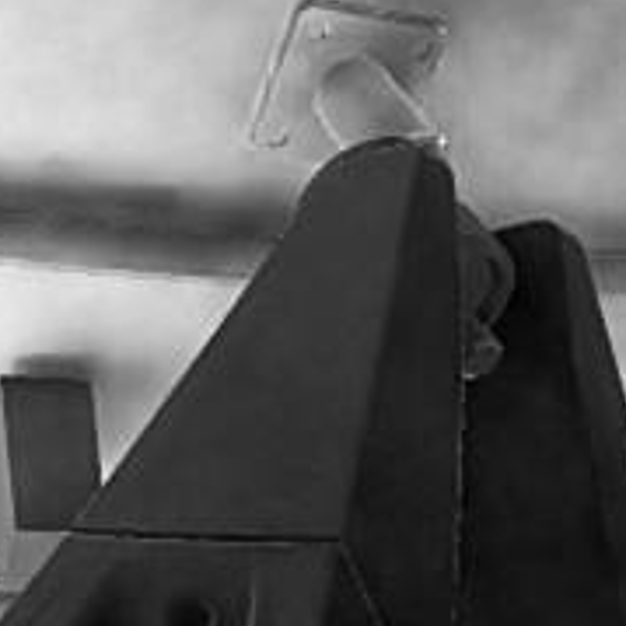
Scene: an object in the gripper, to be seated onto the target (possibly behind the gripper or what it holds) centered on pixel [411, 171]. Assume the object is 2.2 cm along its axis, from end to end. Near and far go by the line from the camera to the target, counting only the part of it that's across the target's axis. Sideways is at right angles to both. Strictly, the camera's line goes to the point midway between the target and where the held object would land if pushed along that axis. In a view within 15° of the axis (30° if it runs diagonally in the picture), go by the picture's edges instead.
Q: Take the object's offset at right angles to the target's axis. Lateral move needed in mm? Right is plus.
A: 4.8 mm

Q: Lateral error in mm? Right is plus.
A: -4.8 mm

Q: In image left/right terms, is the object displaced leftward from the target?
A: Yes
